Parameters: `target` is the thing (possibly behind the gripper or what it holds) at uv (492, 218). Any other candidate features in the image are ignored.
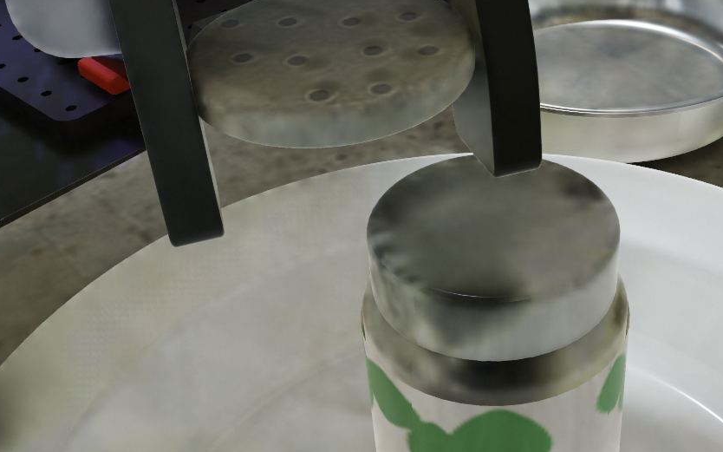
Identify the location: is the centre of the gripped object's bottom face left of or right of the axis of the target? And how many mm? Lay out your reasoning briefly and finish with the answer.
Leading end at [332, 74], target at [492, 218]
Gap along the axis ≈ 33.2 mm
Pushed straight on, it lands at [355, 264]
Its miss has a component of 139.8 px left
Scale that way ≈ 6.33 px/mm
Offset = 139.8 / 6.33 = 22.1 mm
Answer: left, 22.1 mm

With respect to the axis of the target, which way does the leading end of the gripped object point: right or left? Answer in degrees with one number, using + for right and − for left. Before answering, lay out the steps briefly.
Leading end at [332, 74]
10 mm back along its center line: [322, 6]
If it were straight, that would be at [323, 6]
The difference has a component of 1.0 px left
At about 7.68 px/mm, that's 1.0 / 7.68 = 0.1 mm
Its top leans asin(0.1 / 10) = 1° that way, so its leading end points right
Answer: +1

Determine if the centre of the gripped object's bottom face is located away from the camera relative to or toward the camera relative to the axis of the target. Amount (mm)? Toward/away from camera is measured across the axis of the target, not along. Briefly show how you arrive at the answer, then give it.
Leading end at [332, 74], target at [492, 218]
Gap along the axis ≈ 33.2 mm
Pushed straight on, it lands at [355, 264]
Its miss has a component of 35.7 px toward the camera
Scale that way ≈ 3.87 px/mm
Offset = 35.7 / 3.87 = 9.2 mm
Answer: toward, 9.2 mm

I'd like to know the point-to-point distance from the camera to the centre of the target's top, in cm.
17.1 cm

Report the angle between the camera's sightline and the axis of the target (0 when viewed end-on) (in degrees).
53 degrees
